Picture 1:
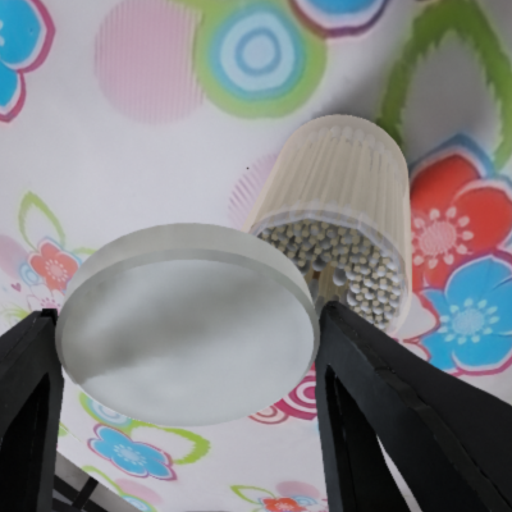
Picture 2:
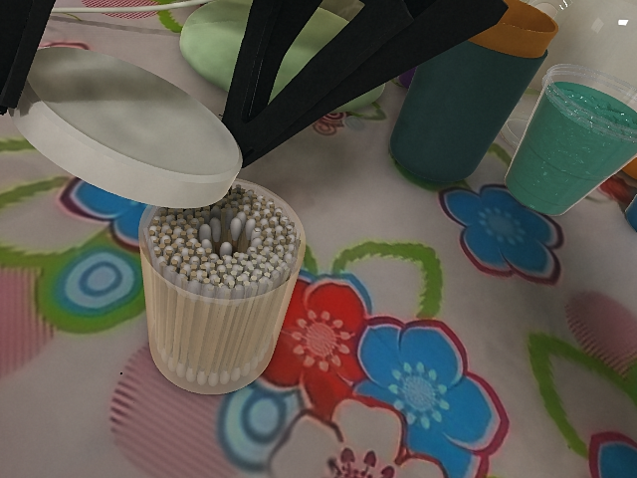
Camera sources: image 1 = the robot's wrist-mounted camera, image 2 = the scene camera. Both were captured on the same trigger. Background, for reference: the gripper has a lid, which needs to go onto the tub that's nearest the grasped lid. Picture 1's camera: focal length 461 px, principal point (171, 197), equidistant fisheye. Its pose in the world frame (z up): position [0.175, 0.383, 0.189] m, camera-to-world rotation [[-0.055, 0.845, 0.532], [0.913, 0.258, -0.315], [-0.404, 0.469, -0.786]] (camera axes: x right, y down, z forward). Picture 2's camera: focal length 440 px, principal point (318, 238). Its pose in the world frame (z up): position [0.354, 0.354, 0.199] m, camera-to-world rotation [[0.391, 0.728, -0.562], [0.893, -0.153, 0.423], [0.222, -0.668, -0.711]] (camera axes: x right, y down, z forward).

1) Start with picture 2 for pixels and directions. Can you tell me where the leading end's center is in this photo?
(133, 138)

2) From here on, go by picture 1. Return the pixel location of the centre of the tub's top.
(315, 294)

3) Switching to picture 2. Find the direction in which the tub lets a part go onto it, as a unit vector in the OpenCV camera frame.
[-0.22, 0.67, 0.71]

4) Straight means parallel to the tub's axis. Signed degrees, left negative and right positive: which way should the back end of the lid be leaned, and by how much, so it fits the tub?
-22°

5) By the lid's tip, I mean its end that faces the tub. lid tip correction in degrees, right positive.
22

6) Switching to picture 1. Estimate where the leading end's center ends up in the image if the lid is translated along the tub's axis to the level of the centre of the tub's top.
(233, 247)

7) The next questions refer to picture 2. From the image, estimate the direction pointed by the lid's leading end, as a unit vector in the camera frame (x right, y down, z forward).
[-0.54, 0.71, 0.46]

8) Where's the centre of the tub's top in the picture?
(225, 229)

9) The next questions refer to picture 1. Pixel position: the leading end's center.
(188, 328)

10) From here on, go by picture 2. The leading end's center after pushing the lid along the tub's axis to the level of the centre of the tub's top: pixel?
(141, 223)

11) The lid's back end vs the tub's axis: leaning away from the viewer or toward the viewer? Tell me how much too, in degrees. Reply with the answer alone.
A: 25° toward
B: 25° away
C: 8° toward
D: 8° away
D

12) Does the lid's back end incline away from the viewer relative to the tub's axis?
yes

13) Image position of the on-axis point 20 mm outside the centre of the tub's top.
(230, 182)

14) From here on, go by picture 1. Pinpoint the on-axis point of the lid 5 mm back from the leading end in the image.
(188, 345)
